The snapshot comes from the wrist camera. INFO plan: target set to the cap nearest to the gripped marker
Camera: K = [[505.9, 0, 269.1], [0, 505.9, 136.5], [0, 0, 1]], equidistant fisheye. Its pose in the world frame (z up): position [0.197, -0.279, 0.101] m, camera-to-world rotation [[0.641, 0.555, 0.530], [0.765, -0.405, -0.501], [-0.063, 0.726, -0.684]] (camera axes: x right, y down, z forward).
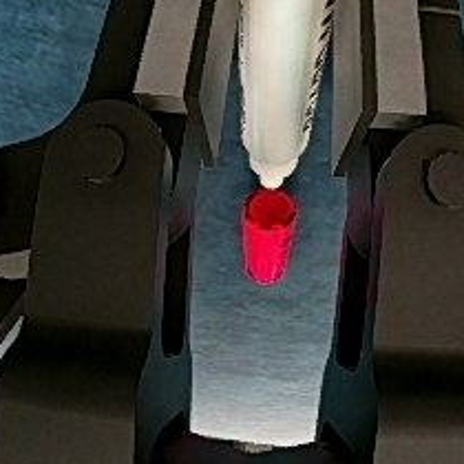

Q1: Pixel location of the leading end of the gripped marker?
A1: (270, 188)

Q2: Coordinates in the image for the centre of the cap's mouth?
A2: (269, 208)

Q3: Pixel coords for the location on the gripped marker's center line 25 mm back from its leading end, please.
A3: (274, 148)

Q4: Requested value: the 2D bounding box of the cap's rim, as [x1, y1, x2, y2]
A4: [249, 192, 289, 225]

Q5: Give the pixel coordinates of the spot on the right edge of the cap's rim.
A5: (289, 210)

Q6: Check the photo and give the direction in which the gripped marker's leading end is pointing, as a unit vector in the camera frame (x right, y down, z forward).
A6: [-0.03, 0.48, 0.87]

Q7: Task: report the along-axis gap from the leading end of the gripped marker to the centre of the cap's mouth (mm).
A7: 14.3 mm

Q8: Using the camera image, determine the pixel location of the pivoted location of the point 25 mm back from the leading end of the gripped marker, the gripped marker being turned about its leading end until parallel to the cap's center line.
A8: (275, 128)

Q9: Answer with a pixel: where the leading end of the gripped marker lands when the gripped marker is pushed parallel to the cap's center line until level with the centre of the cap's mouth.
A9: (268, 216)

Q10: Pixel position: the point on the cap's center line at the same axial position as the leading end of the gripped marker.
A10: (271, 180)

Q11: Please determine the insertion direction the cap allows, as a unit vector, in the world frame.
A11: [0.74, -0.68, 0.00]

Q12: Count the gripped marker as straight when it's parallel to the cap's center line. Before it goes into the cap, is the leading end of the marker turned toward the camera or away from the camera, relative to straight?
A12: away

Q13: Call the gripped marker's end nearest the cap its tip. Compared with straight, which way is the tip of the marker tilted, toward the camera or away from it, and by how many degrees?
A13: Away from the camera, 14.2°

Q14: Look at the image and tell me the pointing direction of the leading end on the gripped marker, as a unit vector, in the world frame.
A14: [0.71, -0.66, -0.25]

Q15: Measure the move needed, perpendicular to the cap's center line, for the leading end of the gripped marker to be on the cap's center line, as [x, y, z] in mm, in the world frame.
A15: [0.1, 0.1, -2.8]

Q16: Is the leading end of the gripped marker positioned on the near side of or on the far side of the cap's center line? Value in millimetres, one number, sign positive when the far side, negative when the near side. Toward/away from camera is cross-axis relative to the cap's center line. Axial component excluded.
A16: -2.8

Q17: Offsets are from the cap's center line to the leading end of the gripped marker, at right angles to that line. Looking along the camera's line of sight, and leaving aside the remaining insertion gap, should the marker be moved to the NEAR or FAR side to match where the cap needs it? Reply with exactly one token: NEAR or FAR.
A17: FAR

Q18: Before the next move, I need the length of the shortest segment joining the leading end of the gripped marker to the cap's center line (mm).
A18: 2.8 mm
